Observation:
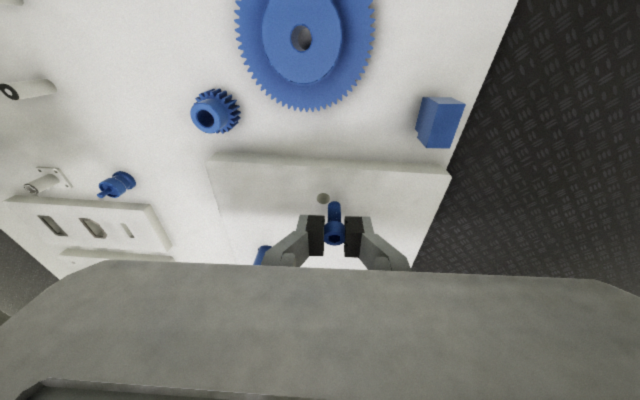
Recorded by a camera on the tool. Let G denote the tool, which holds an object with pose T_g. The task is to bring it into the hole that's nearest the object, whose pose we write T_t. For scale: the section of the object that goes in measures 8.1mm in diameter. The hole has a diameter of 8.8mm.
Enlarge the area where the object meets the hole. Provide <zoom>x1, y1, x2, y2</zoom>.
<zoom>280, 140, 380, 240</zoom>
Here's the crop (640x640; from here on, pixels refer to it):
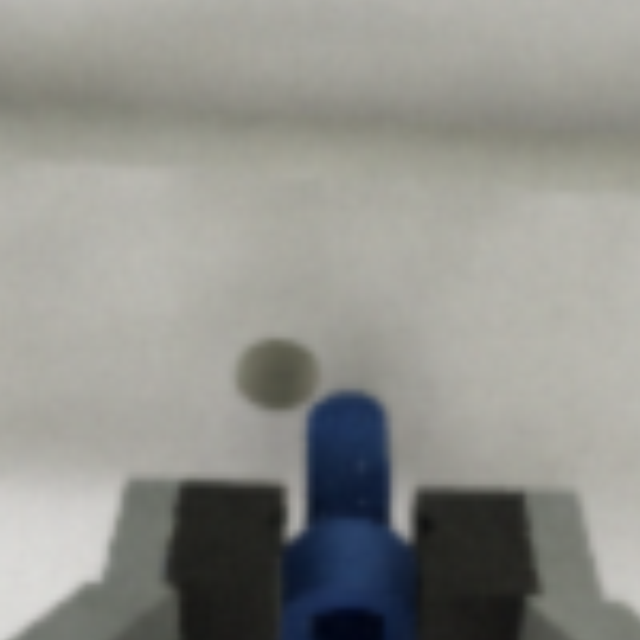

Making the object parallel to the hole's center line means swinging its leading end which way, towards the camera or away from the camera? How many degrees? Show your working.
Leading end at [347, 418]
20 mm back along its center line: [347, 565]
If it were straight, that would be at [345, 552]
The difference has a component of 13.4 px away from the camera
At about 8.14 px/mm, that's 13.4 / 8.14 = 1.6 mm
Its rear end leans asin(1.6 / 20) = 5° that way, so its leading end points towards the camera
Final answer: 5° away

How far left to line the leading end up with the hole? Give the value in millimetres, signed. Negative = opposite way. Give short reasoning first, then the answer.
Leading end at [347, 418], hole at [277, 376]
Gap along the axis ≈ 4.8 mm
Pushed straight in, it lands at [347, 390]
Its miss has a component of 70.5 px right
Scale that way ≈ 9.59 px/mm
Offset = 70.5 / 9.59 = 7.4 mm
Final answer: +7.4

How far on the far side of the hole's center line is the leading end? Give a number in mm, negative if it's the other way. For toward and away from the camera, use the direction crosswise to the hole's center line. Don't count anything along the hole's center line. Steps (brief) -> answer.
Leading end at [347, 418], hole at [277, 376]
Gap along the axis ≈ 4.8 mm
Pushed straight in, it lands at [347, 390]
Its miss has a component of 10.8 px away from the camera
Scale that way ≈ 7.76 px/mm
Offset = 10.8 / 7.76 = 1.4 mm
Final answer: +1.4
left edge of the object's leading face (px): [306, 416]
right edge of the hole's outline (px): [320, 378]
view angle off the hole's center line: 36°
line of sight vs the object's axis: 42°
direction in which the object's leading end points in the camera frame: [0.05, -0.65, 0.76]
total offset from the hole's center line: 7.5 mm
